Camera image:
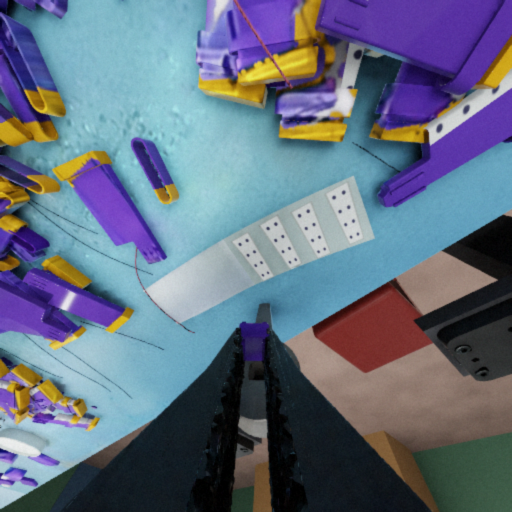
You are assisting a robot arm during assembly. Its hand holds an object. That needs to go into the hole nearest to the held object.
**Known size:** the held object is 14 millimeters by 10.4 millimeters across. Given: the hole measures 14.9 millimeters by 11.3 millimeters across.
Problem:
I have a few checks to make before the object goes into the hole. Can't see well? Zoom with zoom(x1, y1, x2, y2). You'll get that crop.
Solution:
zoom(210, 310, 340, 440)
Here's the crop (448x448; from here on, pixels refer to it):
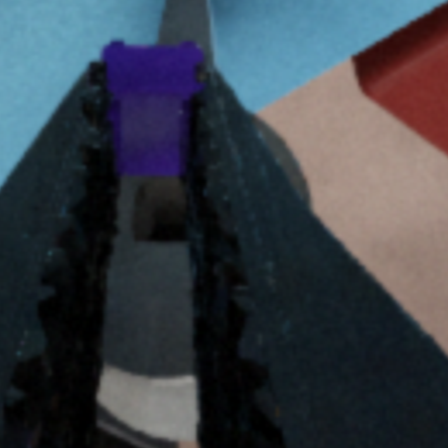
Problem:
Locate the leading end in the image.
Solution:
[152, 153]
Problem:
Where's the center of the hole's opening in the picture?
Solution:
[172, 209]
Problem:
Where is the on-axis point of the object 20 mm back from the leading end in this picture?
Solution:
[151, 82]
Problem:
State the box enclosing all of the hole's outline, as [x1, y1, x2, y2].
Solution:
[129, 178, 213, 242]
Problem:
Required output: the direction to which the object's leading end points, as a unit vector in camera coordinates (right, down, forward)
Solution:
[0.00, 0.80, 0.59]
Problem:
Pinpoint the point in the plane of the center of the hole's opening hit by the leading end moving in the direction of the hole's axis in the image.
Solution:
[178, 250]
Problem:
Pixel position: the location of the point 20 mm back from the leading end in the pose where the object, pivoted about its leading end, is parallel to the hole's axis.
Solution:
[127, 62]
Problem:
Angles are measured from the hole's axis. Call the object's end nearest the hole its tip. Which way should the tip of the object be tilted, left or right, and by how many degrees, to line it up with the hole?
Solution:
Right, 7 degrees
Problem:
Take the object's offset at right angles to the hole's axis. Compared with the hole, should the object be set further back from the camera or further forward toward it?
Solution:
Further back
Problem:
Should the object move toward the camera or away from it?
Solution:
away
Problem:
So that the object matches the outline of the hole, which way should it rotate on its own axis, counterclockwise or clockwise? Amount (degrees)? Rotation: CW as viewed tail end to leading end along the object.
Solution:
Clockwise, 3°
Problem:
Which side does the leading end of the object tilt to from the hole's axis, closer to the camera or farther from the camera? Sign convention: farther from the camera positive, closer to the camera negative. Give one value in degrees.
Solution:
+12
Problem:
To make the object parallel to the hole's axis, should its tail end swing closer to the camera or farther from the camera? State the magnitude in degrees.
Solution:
Farther, 12°
